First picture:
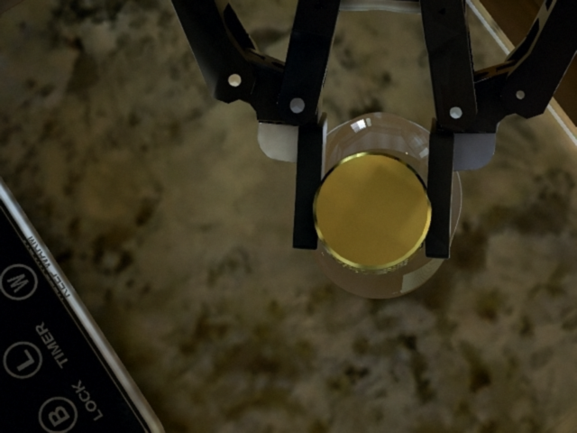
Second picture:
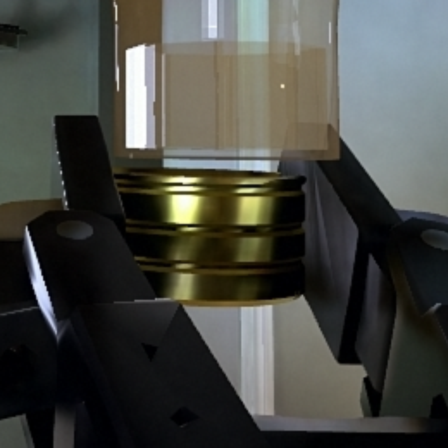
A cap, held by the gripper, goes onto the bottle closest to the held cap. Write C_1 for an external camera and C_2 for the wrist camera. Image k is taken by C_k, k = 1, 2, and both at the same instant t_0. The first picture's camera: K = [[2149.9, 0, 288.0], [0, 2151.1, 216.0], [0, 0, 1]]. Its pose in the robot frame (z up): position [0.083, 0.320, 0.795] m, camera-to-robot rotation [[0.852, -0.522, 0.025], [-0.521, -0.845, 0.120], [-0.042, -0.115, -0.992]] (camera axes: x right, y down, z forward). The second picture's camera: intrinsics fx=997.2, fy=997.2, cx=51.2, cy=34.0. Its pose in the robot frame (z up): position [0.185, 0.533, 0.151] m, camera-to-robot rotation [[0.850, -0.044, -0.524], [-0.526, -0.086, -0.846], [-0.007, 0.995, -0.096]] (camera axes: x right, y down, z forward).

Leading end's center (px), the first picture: [373, 217]
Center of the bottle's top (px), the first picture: [379, 165]
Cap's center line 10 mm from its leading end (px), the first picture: [372, 213]
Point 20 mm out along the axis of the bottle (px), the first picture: [379, 155]
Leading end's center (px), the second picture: [196, 171]
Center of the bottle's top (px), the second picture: [224, 157]
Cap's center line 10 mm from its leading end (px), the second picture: [195, 234]
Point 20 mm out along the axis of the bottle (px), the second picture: [226, 297]
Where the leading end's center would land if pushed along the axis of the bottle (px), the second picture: [196, 154]
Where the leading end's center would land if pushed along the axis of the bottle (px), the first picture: [373, 218]

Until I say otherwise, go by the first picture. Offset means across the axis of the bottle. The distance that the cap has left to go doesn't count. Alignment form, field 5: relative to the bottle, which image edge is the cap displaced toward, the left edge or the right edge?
Left edge

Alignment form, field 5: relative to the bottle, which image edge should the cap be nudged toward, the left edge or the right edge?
Right edge

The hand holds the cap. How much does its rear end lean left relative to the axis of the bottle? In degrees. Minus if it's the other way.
1

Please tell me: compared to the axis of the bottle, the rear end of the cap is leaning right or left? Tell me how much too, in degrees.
Left, 1 degree

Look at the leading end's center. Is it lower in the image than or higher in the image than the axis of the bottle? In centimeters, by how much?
Lower, 1.6 cm

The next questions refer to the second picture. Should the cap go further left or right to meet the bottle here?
right

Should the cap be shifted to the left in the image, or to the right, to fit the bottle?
It should be shifted to the right.
